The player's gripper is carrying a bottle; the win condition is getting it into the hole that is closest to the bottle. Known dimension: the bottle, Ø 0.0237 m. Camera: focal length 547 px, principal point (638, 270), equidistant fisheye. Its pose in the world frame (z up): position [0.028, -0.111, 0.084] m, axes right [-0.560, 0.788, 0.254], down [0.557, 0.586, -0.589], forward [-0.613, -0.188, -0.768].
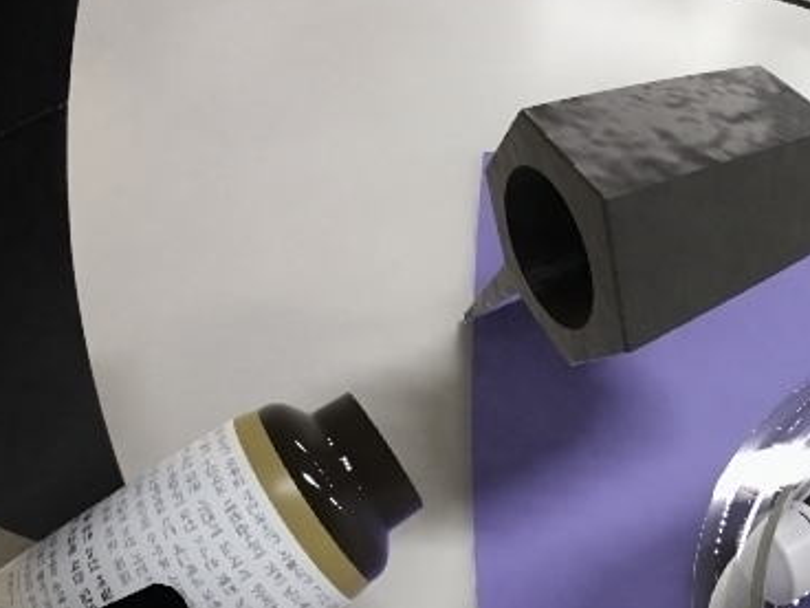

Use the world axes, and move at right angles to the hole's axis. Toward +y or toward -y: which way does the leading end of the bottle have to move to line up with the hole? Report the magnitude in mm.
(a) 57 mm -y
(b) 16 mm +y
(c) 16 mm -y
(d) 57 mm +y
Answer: c
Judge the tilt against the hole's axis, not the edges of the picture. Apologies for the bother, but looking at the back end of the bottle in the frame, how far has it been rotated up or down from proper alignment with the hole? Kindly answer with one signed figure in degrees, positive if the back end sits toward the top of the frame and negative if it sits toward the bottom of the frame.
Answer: -7°
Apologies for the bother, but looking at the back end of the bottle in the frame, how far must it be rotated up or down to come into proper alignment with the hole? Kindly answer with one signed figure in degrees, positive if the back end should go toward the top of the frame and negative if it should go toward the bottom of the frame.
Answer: +7°
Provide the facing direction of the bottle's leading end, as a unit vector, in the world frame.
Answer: [-0.99, 0.15, -0.06]
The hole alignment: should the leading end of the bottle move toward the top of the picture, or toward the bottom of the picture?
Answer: Up
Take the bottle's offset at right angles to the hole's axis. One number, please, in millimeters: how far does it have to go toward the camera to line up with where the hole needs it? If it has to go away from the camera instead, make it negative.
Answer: -8 mm
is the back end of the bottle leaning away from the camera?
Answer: no
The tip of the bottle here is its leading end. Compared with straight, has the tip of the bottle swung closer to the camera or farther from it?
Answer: farther
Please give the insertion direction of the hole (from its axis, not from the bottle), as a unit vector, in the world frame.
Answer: [-0.95, 0.32, 0.00]
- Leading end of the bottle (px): (383, 451)
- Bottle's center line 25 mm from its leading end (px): (213, 561)
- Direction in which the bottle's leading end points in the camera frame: [0.66, -0.42, 0.62]
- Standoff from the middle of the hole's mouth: 33 mm
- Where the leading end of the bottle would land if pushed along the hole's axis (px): (609, 342)
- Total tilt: 10°
